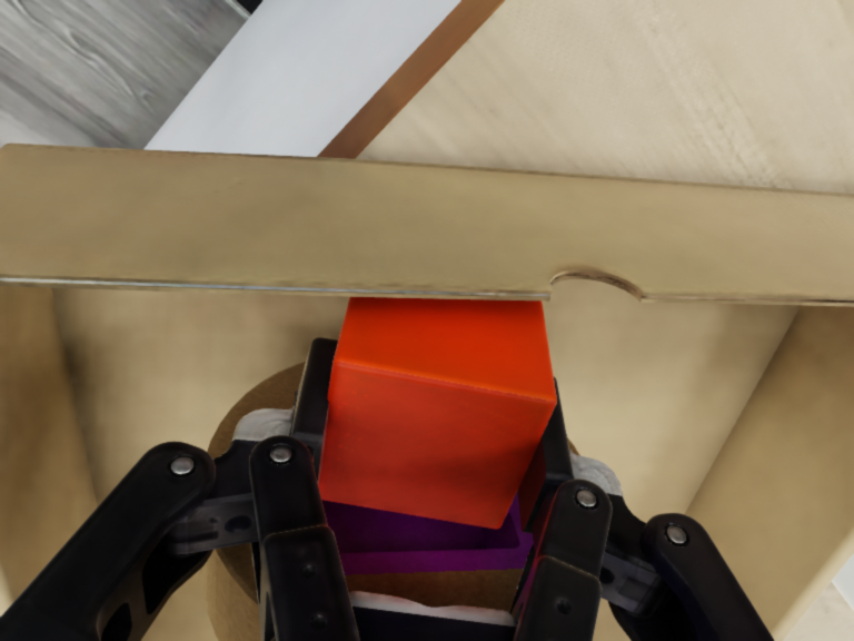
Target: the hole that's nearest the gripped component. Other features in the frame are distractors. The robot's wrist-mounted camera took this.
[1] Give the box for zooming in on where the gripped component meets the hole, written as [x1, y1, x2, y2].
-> [250, 171, 720, 641]
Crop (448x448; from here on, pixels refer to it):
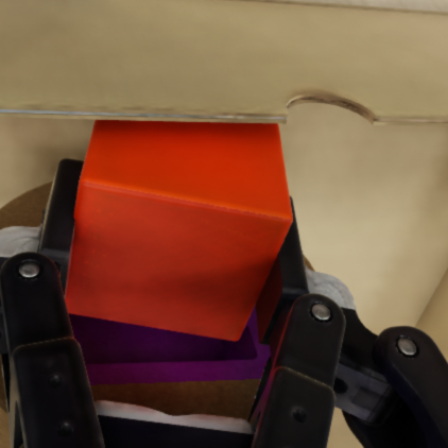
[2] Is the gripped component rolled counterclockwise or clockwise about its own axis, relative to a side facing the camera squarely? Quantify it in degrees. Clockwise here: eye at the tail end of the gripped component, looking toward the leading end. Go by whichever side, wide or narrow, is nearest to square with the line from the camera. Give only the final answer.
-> counterclockwise, 7.4°
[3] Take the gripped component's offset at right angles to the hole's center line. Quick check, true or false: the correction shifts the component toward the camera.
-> True
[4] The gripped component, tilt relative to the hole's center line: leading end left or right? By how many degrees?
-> left, 1.5°
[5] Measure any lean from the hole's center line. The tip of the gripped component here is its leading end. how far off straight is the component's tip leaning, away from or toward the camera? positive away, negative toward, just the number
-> +2.8°
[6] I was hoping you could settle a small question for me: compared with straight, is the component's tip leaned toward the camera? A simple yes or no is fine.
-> No
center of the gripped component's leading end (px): (156, 259)
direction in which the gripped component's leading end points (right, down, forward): [-0.19, 0.78, 0.60]
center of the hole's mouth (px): (151, 284)
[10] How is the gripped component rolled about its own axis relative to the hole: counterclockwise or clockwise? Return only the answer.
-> clockwise
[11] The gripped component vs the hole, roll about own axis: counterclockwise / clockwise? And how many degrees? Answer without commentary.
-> clockwise, 11.9°
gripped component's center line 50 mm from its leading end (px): (190, 133)
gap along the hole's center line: 5.5 mm
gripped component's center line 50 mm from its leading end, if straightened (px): (187, 127)
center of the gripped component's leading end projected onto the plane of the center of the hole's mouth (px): (153, 272)
